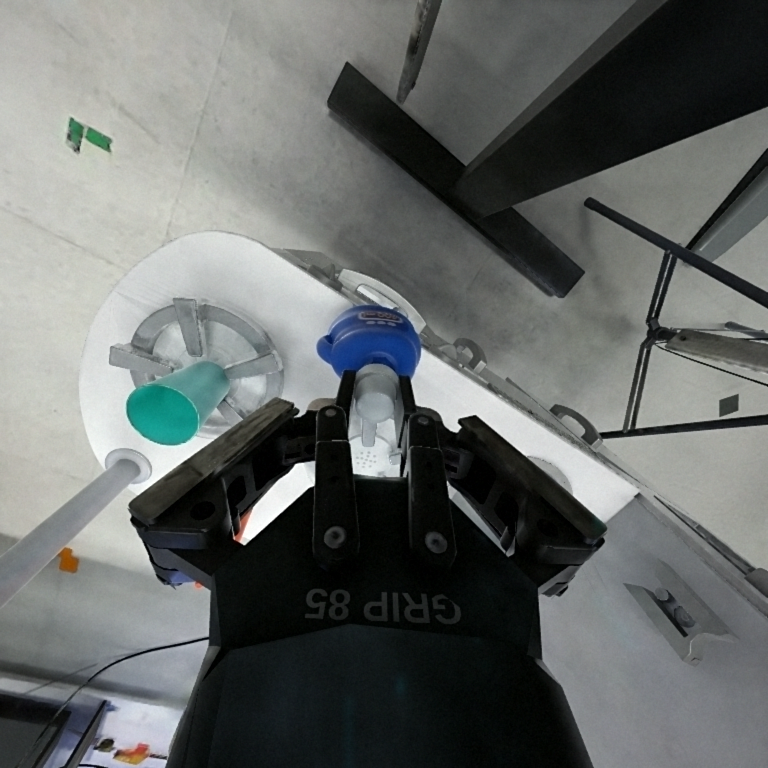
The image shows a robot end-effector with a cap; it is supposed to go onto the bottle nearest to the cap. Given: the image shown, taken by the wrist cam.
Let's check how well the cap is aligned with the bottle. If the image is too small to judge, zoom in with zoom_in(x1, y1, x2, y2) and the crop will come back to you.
zoom_in(330, 350, 430, 450)
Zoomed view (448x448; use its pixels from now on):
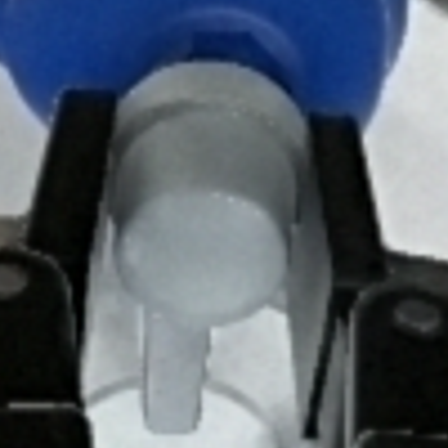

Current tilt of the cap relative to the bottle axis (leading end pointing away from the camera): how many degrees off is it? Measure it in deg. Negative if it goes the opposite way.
-9

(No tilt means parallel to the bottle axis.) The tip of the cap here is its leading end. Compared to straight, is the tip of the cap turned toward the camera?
Yes

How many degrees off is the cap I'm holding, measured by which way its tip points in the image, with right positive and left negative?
5°

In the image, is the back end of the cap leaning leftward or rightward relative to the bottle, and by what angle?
Leftward, 5°

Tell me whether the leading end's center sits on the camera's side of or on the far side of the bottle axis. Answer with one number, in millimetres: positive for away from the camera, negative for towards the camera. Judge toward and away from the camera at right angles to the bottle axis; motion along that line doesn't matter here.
0

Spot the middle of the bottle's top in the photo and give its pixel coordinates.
[220, 119]

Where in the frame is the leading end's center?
[208, 148]

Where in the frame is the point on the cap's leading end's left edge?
[107, 153]

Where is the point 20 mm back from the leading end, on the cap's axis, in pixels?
[201, 243]

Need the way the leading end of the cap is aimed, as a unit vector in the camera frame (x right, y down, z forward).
[0.02, -0.53, 0.85]

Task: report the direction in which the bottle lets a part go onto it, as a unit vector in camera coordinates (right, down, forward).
[-0.05, -0.38, 0.92]

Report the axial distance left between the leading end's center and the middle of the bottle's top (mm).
9 mm

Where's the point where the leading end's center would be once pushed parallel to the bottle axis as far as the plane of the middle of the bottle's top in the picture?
[206, 122]
